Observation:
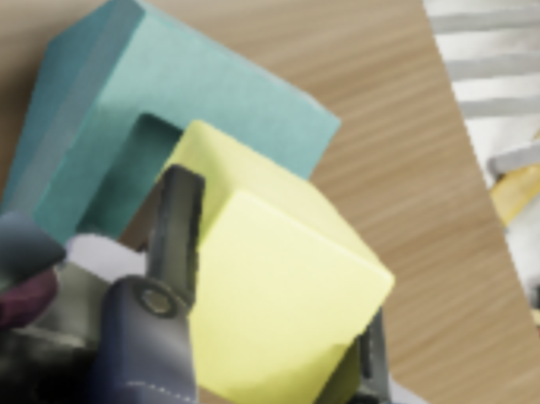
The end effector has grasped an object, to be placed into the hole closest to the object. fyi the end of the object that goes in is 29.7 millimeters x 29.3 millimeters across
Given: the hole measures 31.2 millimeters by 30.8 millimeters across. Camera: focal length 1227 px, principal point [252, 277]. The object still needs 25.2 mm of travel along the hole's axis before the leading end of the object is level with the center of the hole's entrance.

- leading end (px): [219, 218]
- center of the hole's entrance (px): [169, 204]
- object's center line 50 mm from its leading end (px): [257, 297]
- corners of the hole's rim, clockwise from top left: [142, 108], [264, 173], [193, 293], [71, 235]
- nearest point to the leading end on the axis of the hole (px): [192, 244]
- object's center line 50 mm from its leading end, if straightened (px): [288, 318]
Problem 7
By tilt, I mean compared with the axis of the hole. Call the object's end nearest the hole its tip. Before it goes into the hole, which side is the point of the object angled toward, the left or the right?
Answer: It's angled toward the right.
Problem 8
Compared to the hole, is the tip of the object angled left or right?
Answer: Right.
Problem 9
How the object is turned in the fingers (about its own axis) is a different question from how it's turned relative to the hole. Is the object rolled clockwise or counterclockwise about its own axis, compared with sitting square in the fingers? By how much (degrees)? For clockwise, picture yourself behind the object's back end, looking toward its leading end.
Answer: clockwise, 1 degree
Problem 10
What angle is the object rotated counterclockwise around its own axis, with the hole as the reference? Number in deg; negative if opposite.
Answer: -1
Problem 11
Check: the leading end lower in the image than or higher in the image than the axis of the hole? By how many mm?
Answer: higher, 5.0 mm
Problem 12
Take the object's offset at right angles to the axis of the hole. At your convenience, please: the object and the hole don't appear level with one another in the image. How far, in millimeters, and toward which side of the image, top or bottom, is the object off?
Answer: Toward the top, 5.0 mm
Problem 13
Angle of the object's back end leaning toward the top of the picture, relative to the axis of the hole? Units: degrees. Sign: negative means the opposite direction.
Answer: +5
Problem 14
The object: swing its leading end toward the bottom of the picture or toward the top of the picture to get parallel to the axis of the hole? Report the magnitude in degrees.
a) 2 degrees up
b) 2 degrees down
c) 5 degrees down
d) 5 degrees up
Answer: d
